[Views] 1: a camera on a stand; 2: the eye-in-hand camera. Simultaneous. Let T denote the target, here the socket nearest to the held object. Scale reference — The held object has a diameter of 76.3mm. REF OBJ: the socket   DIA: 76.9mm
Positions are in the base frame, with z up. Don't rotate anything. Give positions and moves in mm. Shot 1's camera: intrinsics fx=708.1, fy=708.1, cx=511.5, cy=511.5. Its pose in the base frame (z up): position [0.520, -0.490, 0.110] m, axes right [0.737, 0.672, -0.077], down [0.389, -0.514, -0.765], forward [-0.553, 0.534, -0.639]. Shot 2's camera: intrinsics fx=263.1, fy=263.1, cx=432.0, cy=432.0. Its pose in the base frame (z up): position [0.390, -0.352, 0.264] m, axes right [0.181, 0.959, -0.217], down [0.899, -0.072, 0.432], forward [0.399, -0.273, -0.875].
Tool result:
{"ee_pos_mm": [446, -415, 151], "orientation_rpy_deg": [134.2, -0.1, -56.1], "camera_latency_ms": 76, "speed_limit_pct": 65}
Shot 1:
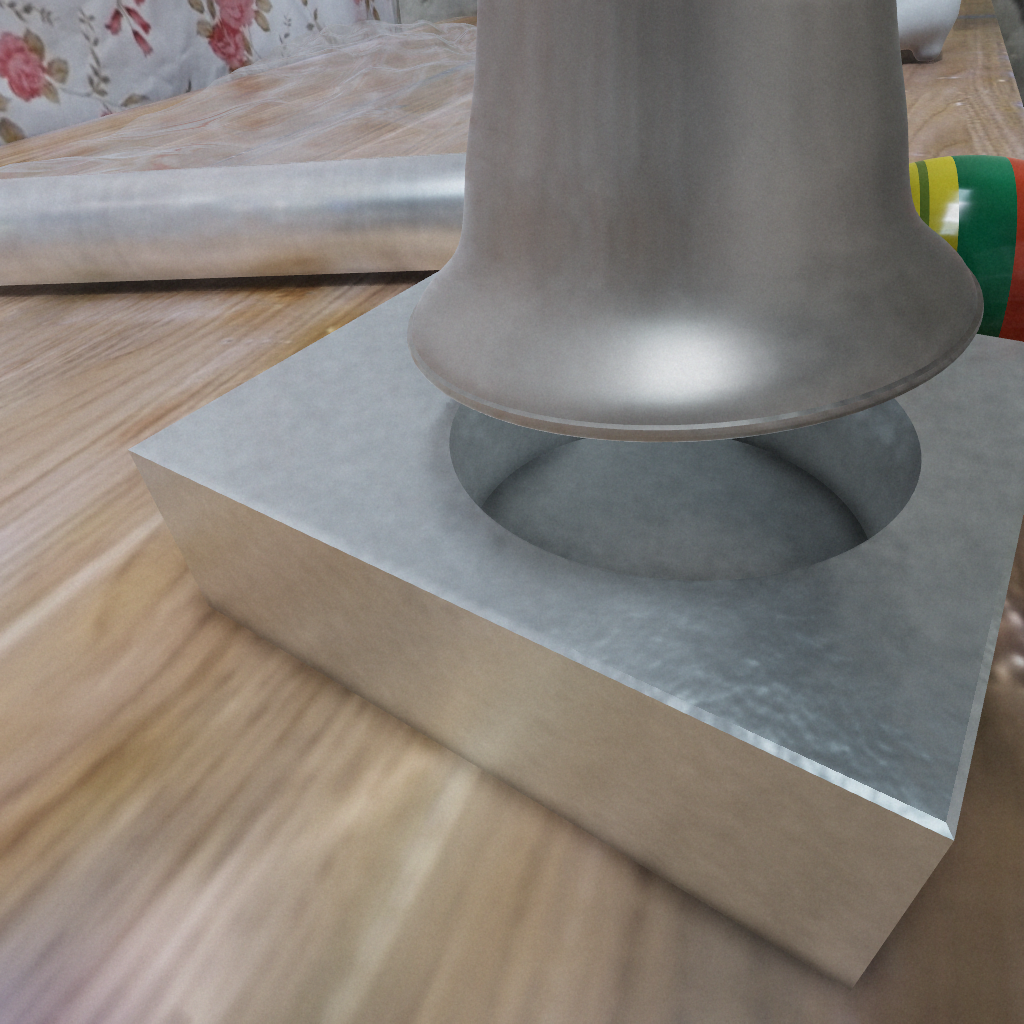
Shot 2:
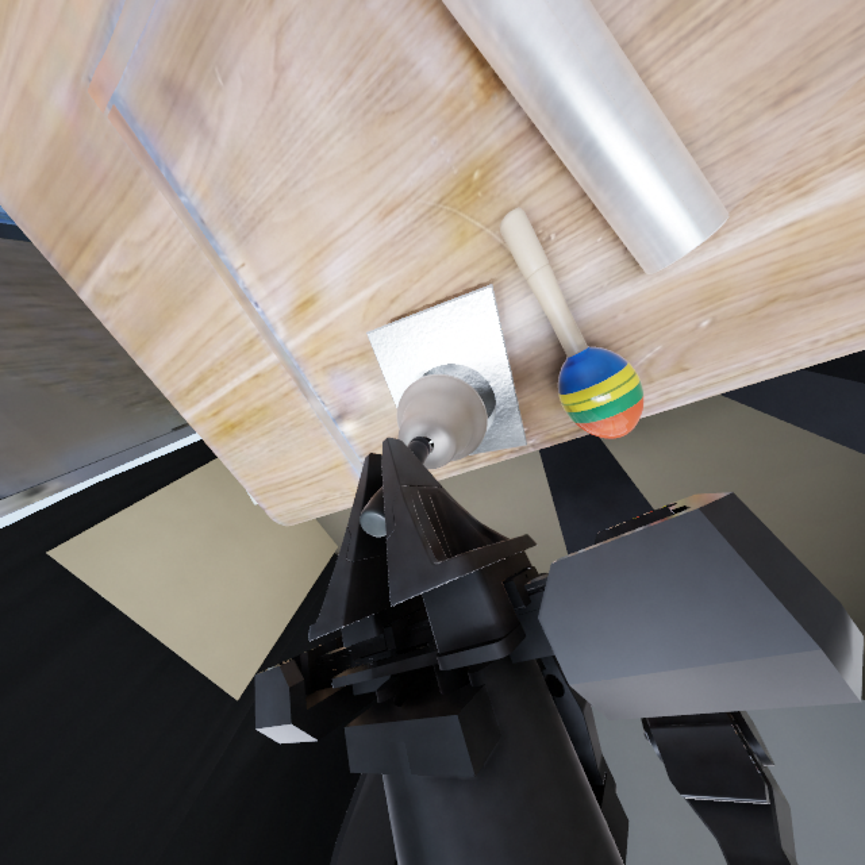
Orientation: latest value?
[134.2, -0.1, -56.1]
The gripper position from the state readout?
[446, -415, 151]
